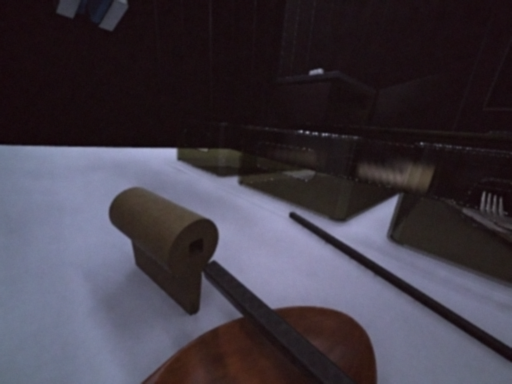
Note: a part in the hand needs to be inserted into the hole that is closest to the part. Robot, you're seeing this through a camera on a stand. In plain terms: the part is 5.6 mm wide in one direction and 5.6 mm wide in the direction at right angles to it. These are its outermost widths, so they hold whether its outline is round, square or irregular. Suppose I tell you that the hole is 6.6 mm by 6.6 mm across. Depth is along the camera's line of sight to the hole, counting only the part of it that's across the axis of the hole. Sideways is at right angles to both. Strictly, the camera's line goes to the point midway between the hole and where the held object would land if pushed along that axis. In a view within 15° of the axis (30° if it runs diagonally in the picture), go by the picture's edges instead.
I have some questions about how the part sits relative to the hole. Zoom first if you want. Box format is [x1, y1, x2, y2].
[170, 210, 270, 310]
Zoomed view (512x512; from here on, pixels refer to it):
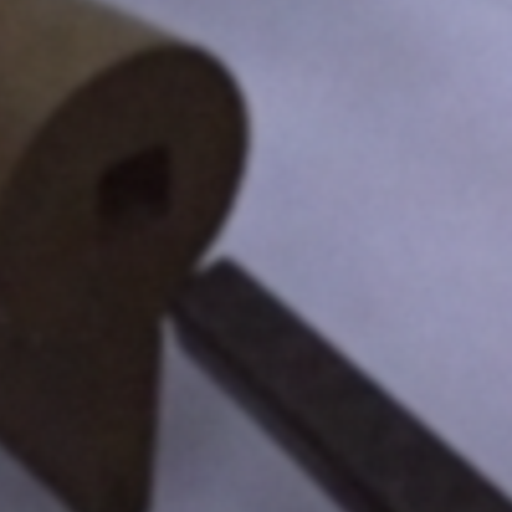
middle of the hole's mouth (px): (134, 194)
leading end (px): (196, 294)
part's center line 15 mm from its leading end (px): (337, 425)
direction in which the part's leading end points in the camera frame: [-0.71, -0.30, 0.63]
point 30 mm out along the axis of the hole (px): (474, 409)
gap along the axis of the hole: 0.7 cm
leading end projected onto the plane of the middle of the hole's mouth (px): (135, 252)
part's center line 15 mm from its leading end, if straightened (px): (358, 404)
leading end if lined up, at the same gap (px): (197, 234)
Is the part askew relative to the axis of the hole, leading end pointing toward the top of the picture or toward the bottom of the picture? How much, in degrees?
up, 6 degrees
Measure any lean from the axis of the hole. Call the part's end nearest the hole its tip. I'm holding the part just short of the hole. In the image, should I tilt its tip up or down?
Down
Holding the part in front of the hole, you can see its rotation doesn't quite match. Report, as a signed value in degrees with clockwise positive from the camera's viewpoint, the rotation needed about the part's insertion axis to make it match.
+15 degrees
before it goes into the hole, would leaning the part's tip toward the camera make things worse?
no
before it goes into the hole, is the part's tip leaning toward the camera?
no
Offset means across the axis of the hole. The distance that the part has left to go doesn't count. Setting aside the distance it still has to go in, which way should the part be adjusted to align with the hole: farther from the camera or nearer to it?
Nearer
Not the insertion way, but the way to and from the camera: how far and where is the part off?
4 mm too far from the camera
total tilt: 7 degrees
